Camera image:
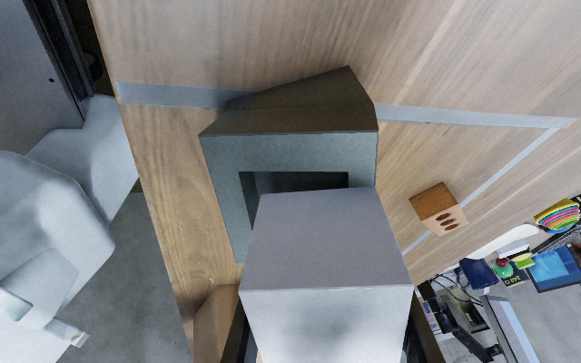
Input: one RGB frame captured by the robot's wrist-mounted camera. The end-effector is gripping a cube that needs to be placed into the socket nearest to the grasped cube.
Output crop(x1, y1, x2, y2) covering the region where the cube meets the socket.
crop(150, 63, 450, 363)
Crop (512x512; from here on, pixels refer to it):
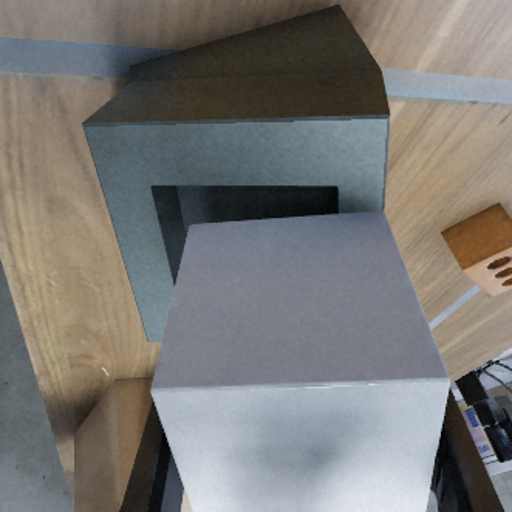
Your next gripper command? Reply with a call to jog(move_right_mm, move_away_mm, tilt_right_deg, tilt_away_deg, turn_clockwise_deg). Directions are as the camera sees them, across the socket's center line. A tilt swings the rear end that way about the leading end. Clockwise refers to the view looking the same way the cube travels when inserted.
jog(-17.3, -4.2, -8, 1, 1)
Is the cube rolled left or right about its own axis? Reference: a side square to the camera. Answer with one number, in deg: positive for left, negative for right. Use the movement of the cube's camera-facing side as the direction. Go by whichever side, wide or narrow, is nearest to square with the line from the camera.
0.6
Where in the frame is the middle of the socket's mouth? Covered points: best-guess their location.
(249, 260)
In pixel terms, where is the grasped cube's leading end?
(290, 289)
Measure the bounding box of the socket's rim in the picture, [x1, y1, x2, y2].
[150, 185, 338, 328]
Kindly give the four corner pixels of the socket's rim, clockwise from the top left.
(150, 185), (338, 185), (337, 328), (181, 317)
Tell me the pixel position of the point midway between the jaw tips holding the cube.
(296, 365)
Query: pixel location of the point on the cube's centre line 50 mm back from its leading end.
(298, 412)
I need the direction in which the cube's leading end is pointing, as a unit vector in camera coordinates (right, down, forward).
[0.05, -0.54, 0.84]
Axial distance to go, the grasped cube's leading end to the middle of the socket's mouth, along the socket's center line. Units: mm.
5.5 mm
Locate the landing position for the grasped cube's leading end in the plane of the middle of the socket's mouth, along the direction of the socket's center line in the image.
(292, 279)
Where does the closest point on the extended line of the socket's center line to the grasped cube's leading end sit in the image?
(246, 270)
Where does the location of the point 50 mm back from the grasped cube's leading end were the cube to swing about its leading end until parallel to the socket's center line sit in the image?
(272, 410)
